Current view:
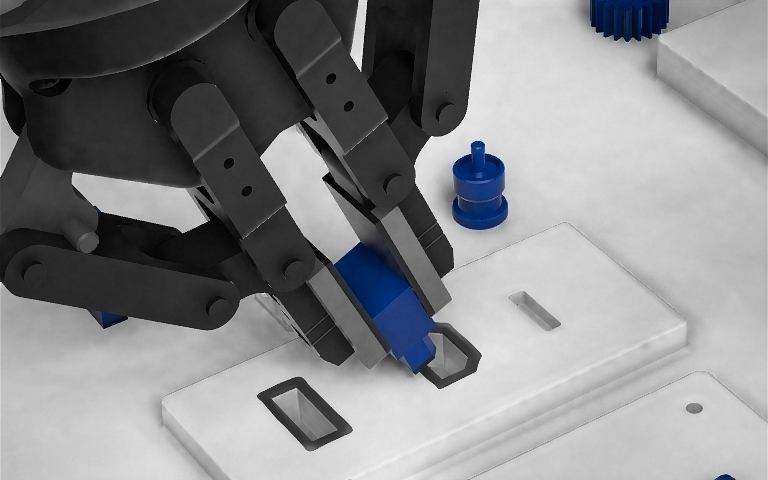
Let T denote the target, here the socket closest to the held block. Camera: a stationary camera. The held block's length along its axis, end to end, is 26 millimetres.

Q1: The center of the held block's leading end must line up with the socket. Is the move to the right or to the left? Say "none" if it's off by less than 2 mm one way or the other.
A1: right
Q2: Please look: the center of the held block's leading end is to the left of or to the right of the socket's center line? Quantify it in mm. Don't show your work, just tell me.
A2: left, 6.7 mm
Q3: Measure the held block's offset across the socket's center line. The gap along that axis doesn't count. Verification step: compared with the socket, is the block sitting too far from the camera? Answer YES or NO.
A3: NO
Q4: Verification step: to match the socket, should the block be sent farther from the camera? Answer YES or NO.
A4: YES
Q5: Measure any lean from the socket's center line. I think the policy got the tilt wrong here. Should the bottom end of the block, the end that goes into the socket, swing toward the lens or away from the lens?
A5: toward
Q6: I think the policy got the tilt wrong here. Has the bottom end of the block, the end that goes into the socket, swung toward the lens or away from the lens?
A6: away
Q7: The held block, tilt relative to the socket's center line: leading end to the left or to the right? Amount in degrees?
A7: right, 20°
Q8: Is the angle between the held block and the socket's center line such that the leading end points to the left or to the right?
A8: right
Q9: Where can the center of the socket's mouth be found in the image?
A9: [438, 351]
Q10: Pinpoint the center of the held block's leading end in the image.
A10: [408, 345]
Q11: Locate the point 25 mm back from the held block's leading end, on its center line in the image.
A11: [367, 283]
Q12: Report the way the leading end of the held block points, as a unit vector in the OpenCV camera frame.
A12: [0.38, 0.59, 0.71]
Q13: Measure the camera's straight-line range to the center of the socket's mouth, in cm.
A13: 60.5 cm
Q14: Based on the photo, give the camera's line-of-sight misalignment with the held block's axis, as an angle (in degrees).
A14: 43°
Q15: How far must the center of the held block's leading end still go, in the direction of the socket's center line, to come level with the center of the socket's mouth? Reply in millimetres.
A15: 5.2 mm
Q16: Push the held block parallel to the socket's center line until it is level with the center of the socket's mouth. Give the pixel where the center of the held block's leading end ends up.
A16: [409, 362]
